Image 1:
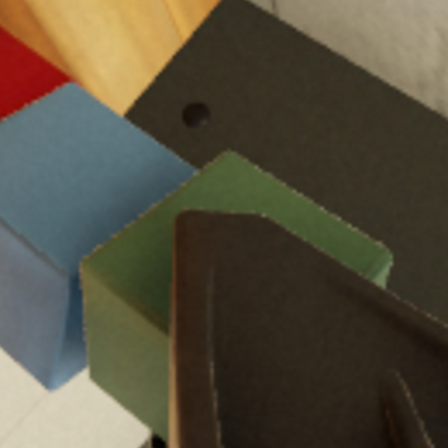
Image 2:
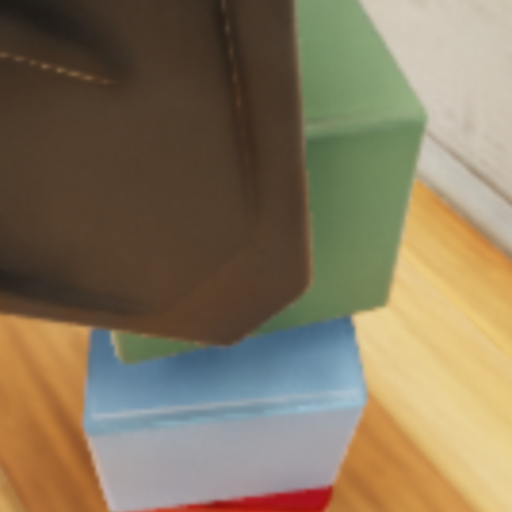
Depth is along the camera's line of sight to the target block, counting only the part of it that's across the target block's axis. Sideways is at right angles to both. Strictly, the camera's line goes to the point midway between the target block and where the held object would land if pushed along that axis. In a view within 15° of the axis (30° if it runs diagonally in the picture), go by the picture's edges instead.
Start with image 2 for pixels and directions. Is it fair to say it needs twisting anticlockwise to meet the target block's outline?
No
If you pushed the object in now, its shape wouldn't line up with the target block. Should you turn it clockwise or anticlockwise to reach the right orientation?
Turn it clockwise.
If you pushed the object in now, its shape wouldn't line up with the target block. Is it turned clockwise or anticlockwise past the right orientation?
It's turned anticlockwise past it.
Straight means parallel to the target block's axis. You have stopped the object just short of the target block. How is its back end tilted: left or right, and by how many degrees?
Left, 4°
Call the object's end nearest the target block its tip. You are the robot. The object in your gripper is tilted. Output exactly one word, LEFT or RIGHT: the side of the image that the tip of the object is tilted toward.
RIGHT
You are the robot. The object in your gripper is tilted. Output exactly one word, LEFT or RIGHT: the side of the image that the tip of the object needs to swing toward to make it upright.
LEFT
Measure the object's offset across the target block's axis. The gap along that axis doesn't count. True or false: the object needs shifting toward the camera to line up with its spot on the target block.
True
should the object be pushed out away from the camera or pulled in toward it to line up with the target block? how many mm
pulled in toward the camera, 6 mm
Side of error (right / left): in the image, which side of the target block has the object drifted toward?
Right
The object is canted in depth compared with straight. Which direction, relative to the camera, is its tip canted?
Toward the camera
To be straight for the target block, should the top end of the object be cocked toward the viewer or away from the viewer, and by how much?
Toward the viewer, 4°
